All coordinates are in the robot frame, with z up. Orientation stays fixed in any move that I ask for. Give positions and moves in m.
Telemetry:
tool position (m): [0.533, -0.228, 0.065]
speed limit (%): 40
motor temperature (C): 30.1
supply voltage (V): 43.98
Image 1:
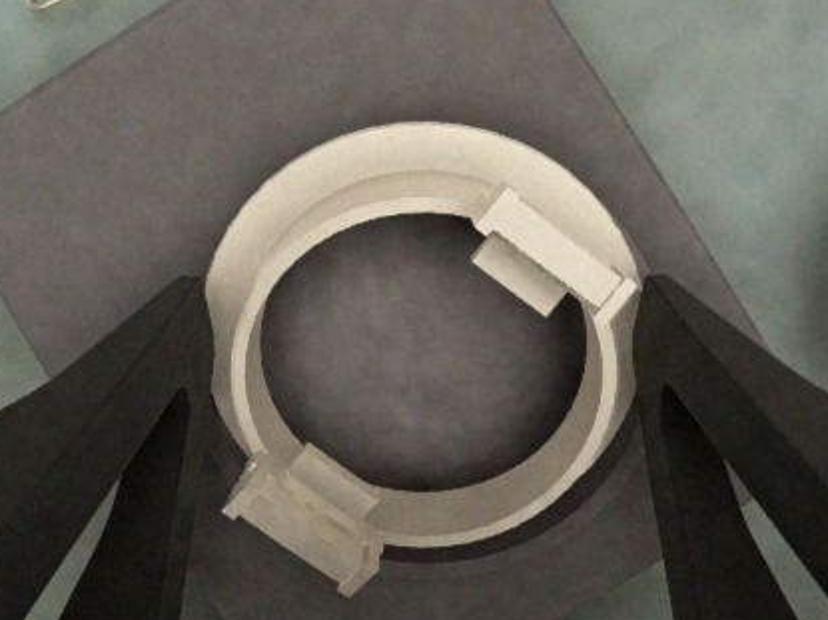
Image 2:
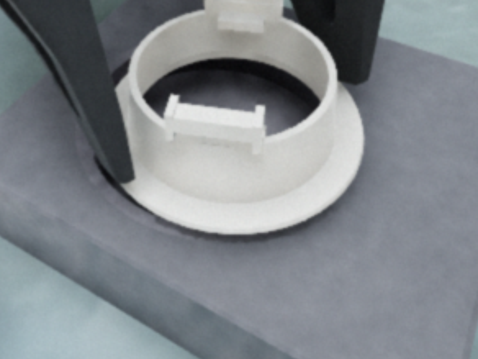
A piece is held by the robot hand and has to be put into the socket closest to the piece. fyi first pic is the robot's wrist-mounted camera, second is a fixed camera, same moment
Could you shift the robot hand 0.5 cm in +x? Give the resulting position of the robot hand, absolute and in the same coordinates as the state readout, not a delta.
[0.538, -0.228, 0.065]
